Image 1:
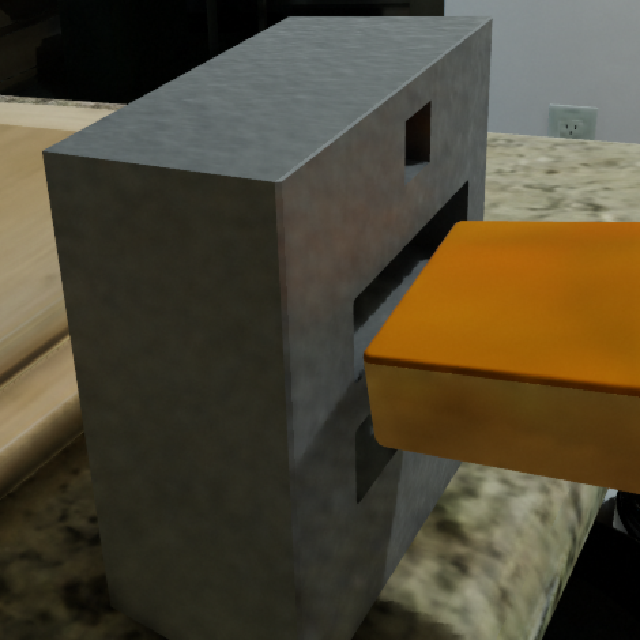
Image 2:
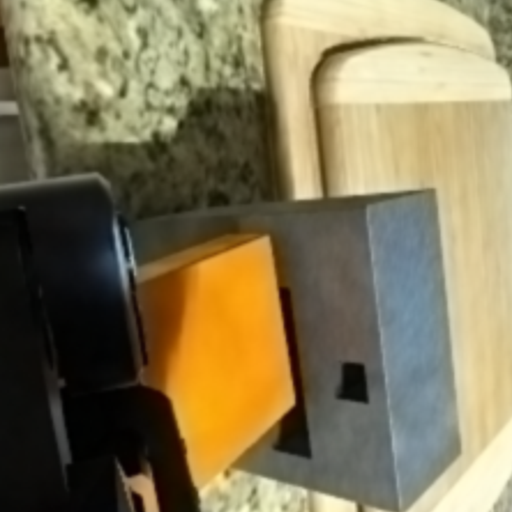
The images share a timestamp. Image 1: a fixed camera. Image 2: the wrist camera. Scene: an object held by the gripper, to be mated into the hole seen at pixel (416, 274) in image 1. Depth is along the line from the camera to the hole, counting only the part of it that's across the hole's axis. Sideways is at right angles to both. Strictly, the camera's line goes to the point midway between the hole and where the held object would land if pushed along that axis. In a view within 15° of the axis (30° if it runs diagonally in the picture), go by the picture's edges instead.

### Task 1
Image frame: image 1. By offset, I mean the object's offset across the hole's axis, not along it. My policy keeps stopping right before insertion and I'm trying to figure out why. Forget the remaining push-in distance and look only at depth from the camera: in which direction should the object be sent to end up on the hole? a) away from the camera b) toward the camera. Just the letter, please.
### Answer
a
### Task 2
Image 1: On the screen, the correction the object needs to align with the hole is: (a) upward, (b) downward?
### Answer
(a) upward
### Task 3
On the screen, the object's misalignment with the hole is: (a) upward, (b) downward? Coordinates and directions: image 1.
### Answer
(b) downward
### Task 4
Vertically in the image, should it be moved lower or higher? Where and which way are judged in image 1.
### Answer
Higher
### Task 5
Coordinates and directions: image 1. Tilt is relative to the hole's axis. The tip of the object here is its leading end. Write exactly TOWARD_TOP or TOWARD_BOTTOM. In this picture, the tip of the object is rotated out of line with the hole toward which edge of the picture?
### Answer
TOWARD_BOTTOM
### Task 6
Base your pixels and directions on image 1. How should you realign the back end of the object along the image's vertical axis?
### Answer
Tilt it down
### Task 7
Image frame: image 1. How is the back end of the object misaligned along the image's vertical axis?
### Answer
Tilted up
